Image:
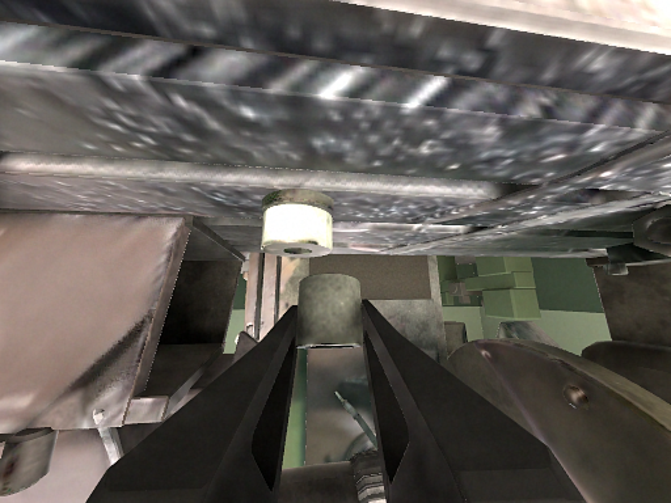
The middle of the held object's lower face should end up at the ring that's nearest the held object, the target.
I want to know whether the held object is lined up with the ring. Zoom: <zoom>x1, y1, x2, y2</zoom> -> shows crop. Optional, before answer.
<zoom>220, 160, 480, 420</zoom>
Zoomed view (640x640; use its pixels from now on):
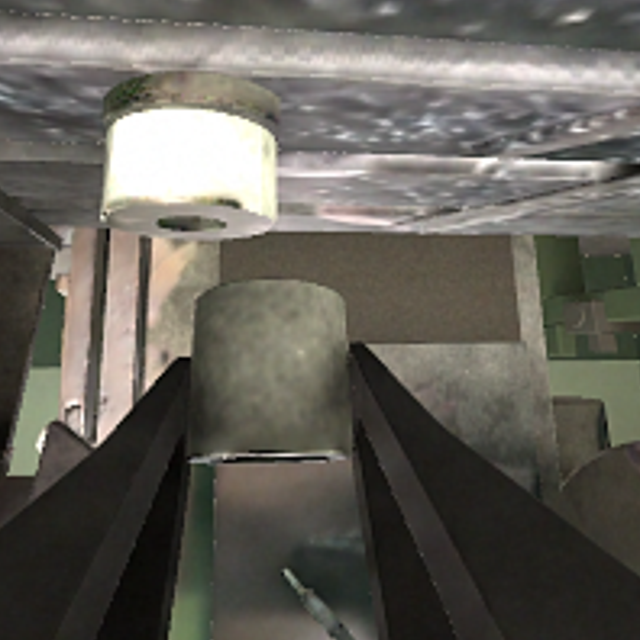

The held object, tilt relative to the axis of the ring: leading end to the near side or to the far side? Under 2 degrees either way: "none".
far side

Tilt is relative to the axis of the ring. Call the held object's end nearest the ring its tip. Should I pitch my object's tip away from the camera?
No.

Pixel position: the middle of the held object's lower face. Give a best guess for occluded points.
(269, 304)

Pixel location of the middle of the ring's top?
(191, 224)

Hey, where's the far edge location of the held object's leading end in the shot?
(264, 325)

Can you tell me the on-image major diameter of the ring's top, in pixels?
176

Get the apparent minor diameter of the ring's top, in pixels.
37

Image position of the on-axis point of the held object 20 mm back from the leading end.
(270, 393)

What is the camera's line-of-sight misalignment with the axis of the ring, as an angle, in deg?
77.8

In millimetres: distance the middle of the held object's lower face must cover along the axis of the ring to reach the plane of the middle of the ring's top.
19 mm

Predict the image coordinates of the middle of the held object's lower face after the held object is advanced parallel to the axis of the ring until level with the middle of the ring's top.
(269, 225)

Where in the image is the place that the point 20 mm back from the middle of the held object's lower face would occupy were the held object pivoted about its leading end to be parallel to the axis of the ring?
(269, 394)
